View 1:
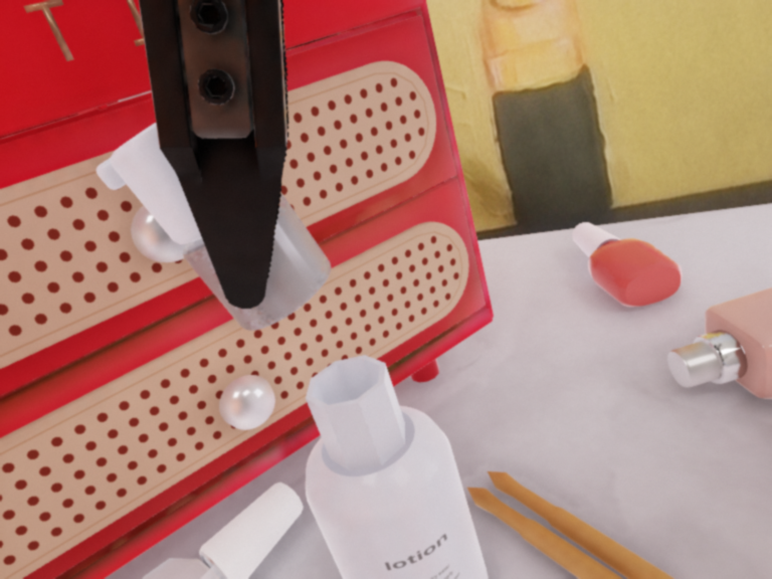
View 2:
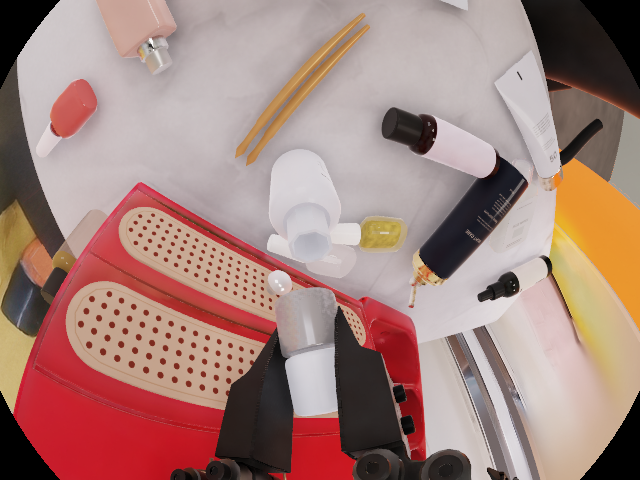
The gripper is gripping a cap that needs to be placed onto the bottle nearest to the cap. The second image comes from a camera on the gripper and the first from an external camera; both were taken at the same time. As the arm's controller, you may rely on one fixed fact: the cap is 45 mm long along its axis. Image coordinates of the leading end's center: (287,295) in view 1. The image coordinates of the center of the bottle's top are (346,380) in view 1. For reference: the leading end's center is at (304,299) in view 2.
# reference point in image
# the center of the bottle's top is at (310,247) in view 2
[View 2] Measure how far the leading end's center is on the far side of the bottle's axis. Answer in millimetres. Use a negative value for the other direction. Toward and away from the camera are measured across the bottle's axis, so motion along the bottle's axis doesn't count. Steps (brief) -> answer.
View 2: leading end at (304,299), bottle at (310,247)
View 1: leading end at (287,295), bottle at (346,380)
Let g be the gap along the axis, d the offset away from view 2's camera, and s the offset to the right in view 2
s ≈ -6.0 mm
In view 2 it looks 20.8 mm out along the axis: 0.67 g + 0.74 d + 0.03 s = 20.8
In view 1 it looks -5.8 mm across the axis (right is positive): -0.92 d - 0.4 s = -5.8
Solving: g = 21.5 mm, d = 8.9 mm
=> 8.9
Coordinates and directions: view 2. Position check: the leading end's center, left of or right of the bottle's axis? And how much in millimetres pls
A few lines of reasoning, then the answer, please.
Leading end at (304,299), bottle at (310,247)
Gap along the axis ≈ 21.4 mm
Pushed straight on, it lands at (299,262)
Its miss has a component of 13.2 px left
Scale that way ≈ 2.2 px/mm
Offset = 13.2 / 2.2 = 6.0 mm
=> 6.0 mm left
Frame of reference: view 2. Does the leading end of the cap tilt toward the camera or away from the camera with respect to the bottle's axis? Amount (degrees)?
15 deg toward
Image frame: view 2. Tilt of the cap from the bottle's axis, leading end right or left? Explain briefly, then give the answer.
Leading end at (304,299)
30 mm back along its center line: (319,372)
If it were straight, that would be at (313,368)
The difference has a component of 5.5 px right
At about 2.84 px/mm, that's 5.5 / 2.84 = 1.9 mm
Its back end leans asin(1.9 / 30) = 4° that way, so its leading end points left
=> left
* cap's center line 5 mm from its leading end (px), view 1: (275,279)
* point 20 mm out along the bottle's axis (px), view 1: (319,307)
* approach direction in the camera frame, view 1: [0.27, 0.87, 0.42]
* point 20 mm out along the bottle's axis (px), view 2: (316,281)
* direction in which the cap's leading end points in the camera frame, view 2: [-0.21, -0.80, 0.56]
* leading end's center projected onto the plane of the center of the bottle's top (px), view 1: (317,370)
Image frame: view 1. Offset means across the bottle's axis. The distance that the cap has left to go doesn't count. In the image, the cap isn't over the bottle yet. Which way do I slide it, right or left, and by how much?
Right, 5.6 mm
